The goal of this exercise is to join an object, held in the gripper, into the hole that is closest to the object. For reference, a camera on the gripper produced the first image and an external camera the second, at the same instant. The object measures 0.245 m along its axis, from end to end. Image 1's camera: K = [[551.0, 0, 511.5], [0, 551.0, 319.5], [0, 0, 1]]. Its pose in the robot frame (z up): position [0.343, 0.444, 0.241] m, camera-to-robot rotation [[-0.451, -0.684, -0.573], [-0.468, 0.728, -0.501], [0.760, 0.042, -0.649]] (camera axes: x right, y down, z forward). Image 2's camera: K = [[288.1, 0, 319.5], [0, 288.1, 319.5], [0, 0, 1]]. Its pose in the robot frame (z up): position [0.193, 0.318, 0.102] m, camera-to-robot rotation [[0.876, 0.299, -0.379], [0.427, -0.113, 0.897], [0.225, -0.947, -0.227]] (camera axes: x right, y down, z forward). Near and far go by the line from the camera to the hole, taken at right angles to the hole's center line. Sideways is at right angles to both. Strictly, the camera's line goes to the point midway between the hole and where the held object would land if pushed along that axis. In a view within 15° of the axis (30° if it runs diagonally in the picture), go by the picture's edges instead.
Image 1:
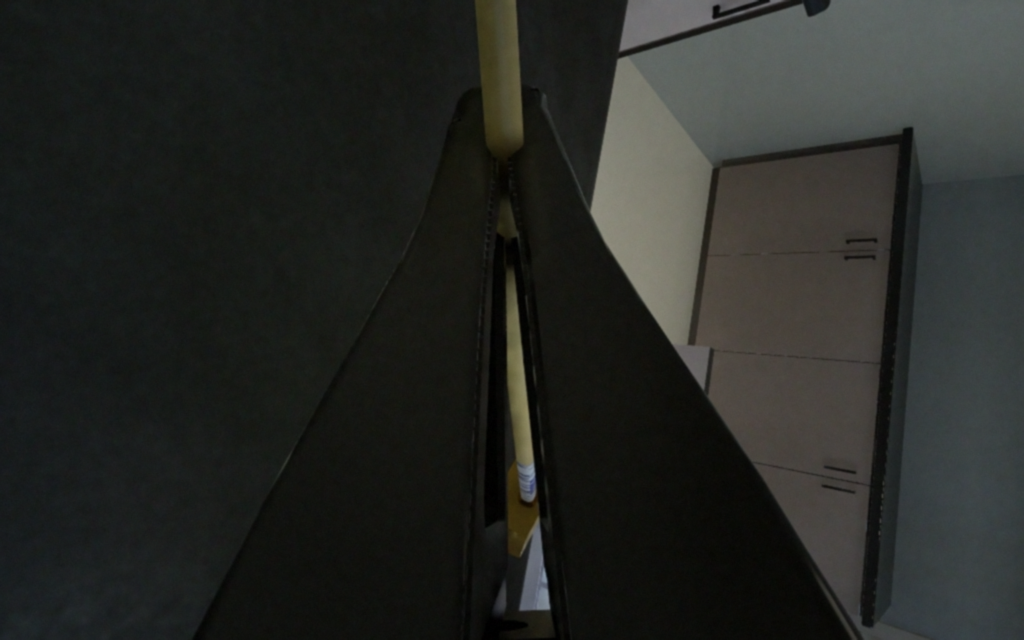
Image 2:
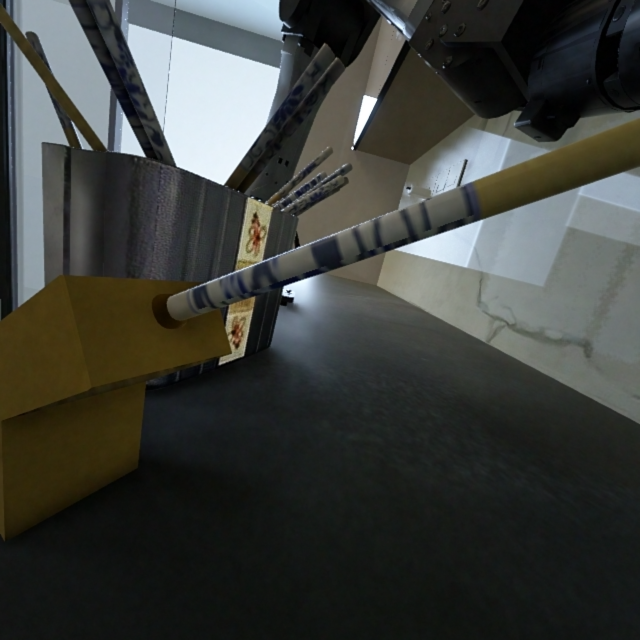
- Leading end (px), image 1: (528, 494)
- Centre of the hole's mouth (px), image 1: (527, 496)
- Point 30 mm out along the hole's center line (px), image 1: (533, 477)
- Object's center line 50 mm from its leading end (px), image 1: (526, 469)
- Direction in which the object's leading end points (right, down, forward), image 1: [0.04, 0.48, 0.88]
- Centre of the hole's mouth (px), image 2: (170, 311)
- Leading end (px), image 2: (176, 308)
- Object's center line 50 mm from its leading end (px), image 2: (362, 242)
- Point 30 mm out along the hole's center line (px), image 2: (257, 269)
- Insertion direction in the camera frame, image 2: [-0.85, 0.28, 0.44]
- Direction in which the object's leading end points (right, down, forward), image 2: [-0.91, 0.25, 0.34]
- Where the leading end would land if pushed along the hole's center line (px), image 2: (170, 311)
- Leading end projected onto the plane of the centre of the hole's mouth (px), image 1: (527, 496)
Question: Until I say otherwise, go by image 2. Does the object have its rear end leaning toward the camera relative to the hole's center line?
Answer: No
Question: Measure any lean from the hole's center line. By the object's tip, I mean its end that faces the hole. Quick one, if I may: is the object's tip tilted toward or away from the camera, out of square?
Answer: Toward
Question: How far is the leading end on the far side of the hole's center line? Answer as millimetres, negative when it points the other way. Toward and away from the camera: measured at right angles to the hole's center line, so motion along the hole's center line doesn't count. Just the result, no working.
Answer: 0
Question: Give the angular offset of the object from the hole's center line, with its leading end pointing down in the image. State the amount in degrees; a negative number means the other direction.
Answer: -4.4
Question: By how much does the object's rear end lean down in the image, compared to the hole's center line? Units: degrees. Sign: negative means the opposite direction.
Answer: 4.4
